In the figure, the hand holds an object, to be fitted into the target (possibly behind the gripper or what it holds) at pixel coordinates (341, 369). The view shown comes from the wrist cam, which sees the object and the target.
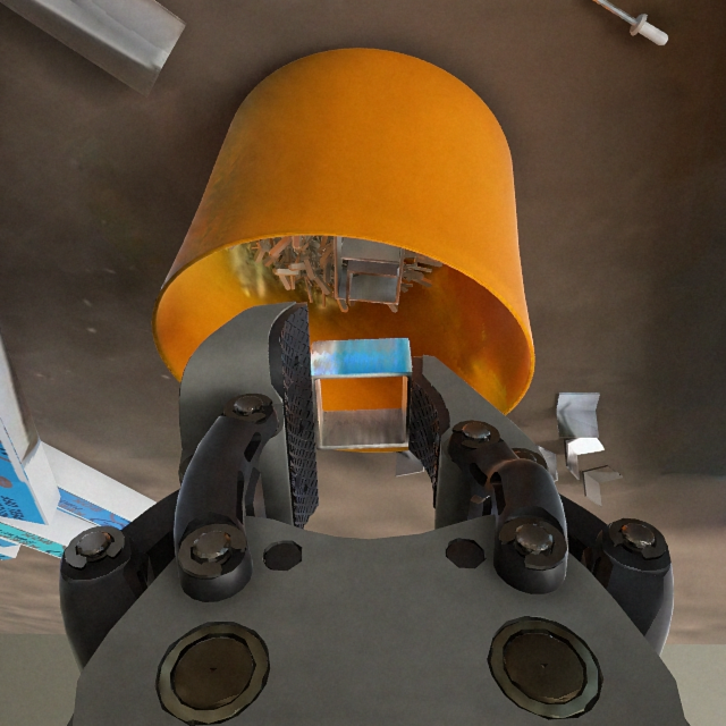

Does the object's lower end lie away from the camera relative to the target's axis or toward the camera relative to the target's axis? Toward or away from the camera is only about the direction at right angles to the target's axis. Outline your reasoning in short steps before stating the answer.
Leading end at (361, 378), target at (341, 369)
Gap along the axis ≈ 16.6 mm
Pushed straight in, it lands at (366, 329)
Its miss has a component of 42.3 px toward the camera
Scale that way ≈ 1.89 px/mm
Offset = 42.3 / 1.89 = 22.4 mm
Final answer: toward

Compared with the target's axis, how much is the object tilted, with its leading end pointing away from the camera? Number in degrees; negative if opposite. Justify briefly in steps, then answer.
If it were straight, the object would be seen about 58° from end-on
It's seen about 40° from end-on
Its tail end leans 58 - 40 = 18° toward the camera, so its leading end points away from the camera
Final answer: 18

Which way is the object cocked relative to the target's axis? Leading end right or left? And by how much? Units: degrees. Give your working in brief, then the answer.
Leading end at (361, 378)
10 mm back along its center line: (361, 403)
If it were straight, that would be at (357, 410)
The difference has a component of 3.2 px right
At about 3.82 px/mm, that's 3.2 / 3.82 = 0.8 mm
Its tail end leans asin(0.8 / 10) = 5° that way, so its leading end points left
Final answer: left, 5°

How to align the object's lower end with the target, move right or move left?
left

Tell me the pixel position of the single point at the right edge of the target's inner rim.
(523, 392)

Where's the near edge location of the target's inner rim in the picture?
(355, 237)
